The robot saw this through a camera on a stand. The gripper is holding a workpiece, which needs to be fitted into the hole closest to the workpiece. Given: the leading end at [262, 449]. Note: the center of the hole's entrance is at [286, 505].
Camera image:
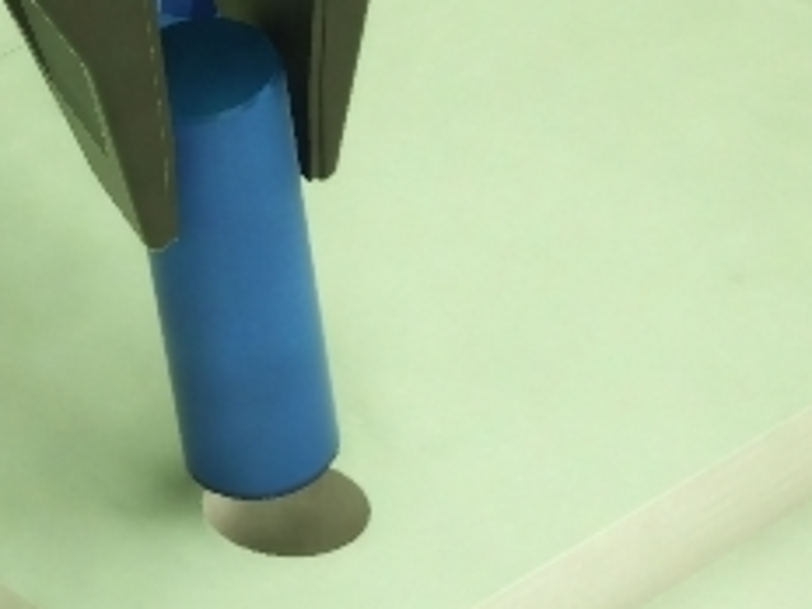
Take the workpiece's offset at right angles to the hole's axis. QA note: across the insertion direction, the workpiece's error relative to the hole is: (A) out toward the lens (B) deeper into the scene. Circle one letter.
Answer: B

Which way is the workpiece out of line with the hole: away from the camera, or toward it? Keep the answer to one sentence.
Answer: It is out of line away from the camera.

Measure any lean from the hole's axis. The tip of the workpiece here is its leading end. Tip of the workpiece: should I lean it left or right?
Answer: Left.

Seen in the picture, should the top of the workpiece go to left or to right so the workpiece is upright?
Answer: right

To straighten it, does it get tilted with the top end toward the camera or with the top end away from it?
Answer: Top away

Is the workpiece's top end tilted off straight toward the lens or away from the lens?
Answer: Toward the lens, 8 degrees.

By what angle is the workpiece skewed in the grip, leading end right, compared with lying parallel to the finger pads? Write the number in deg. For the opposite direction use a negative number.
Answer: 1
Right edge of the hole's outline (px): [370, 512]
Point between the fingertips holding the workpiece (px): [207, 179]
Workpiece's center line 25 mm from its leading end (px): [231, 263]
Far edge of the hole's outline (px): [290, 457]
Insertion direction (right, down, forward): [-0.06, 0.83, 0.55]
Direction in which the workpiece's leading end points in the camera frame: [0.12, 0.75, 0.65]
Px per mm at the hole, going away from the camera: 5.8
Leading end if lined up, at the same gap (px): [289, 470]
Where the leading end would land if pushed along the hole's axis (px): [259, 484]
